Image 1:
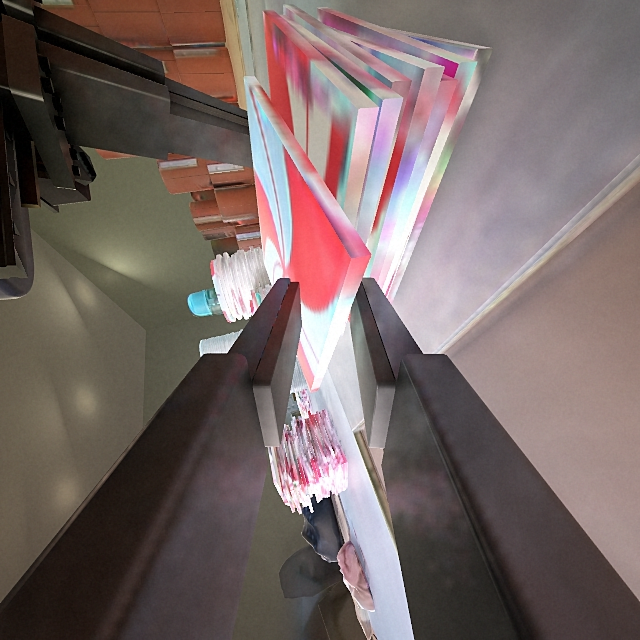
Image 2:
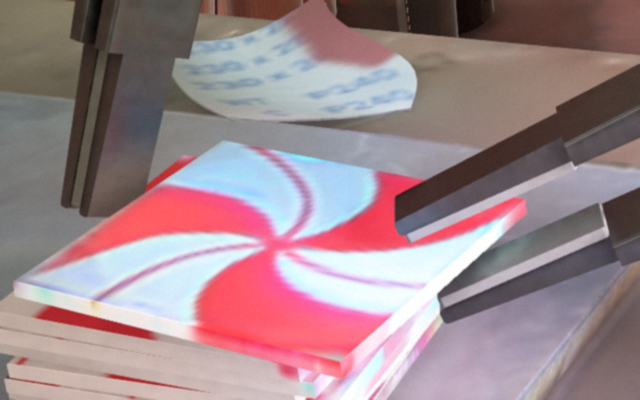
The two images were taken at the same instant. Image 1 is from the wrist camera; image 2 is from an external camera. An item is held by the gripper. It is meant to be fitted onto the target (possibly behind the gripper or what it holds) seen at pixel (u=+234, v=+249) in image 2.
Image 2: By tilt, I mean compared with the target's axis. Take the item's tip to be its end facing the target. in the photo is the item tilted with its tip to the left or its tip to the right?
left

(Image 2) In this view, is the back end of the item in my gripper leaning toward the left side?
No

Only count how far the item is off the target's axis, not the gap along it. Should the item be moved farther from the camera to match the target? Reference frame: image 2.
Yes

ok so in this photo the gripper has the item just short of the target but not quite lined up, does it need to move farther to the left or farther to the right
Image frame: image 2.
farther to the left

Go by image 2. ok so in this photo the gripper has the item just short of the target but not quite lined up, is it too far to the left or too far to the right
too far to the right

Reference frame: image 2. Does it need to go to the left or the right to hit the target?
left
